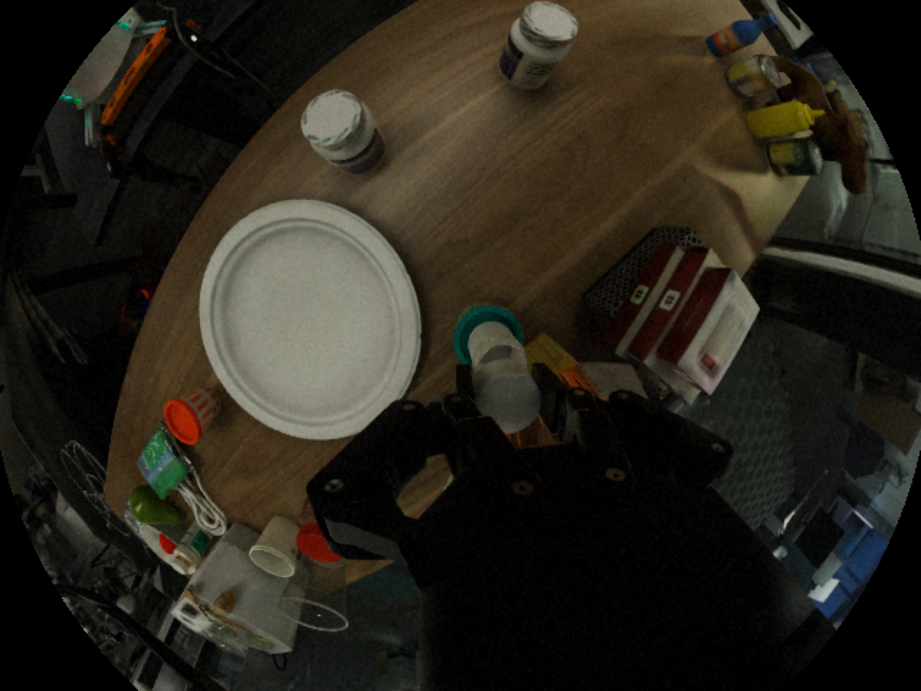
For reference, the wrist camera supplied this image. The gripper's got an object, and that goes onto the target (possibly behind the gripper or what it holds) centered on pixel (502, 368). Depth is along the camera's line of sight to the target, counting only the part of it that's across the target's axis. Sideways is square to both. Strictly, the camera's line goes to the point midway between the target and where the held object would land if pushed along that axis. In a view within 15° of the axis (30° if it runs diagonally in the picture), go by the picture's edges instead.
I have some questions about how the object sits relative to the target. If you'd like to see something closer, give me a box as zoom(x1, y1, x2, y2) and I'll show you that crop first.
zoom(410, 280, 560, 430)
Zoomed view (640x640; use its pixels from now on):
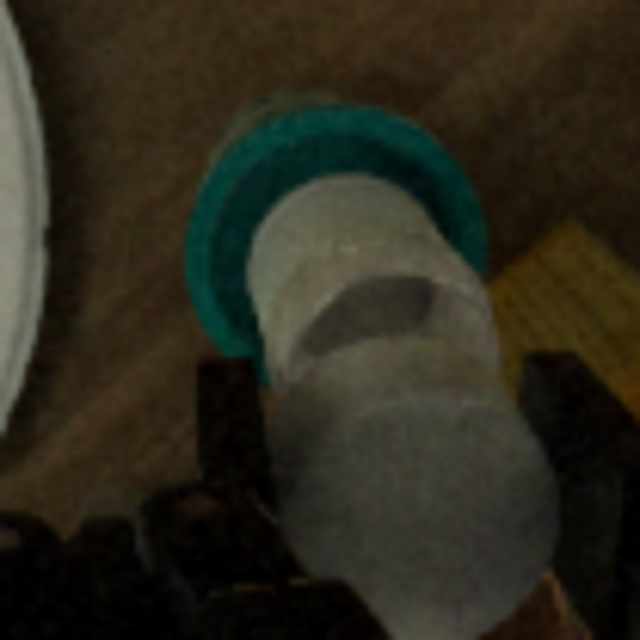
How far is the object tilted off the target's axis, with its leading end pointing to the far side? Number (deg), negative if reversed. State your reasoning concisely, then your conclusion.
Leading end at (392, 460)
20 mm back along its center line: (424, 536)
If it were straight, that would be at (426, 538)
The difference has a component of 2.4 px to the near side
At about 7.73 px/mm, that's 2.4 / 7.73 = 0.3 mm
Its rear end leans asin(0.3 / 20) = 1° that way, so its leading end points to the far side
Final answer: 1
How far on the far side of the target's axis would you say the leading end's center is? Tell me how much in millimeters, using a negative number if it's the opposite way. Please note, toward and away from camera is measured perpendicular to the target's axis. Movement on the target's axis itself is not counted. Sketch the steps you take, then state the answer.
Leading end at (392, 460), target at (395, 373)
Gap along the axis ≈ 19.6 mm
Pushed straight on, it lands at (365, 398)
Its miss has a component of 9.5 px to the far side
Scale that way ≈ 6.7 px/mm
Offset = 9.5 / 6.7 = 1.4 mm
Final answer: 1.4
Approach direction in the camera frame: [-0.07, -0.31, 0.95]
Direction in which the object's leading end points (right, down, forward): [-0.06, -0.30, 0.95]
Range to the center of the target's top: 18.8 cm
